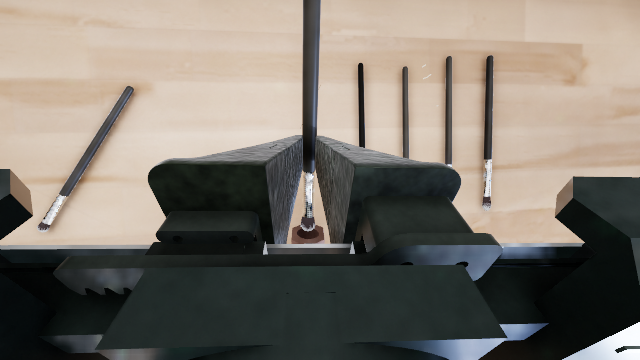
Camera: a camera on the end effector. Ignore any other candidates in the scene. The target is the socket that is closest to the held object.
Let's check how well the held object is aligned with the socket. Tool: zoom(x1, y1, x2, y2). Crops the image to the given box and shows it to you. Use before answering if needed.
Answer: zoom(260, 160, 360, 260)
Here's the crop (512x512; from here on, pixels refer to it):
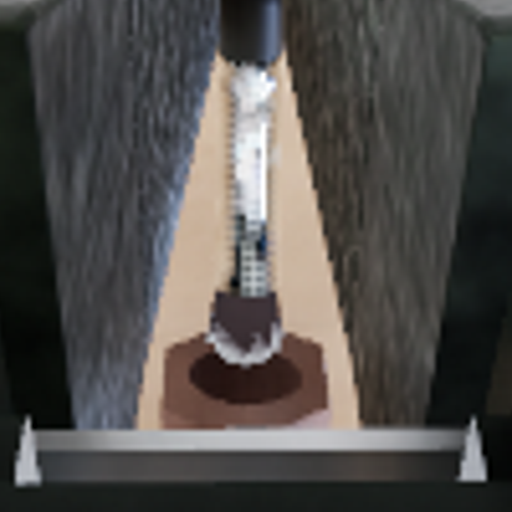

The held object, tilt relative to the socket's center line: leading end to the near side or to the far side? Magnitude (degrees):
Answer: 9° to the far side
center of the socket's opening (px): (245, 375)
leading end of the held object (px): (246, 362)
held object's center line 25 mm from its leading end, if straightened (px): (247, 213)
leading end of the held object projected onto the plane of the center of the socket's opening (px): (246, 373)
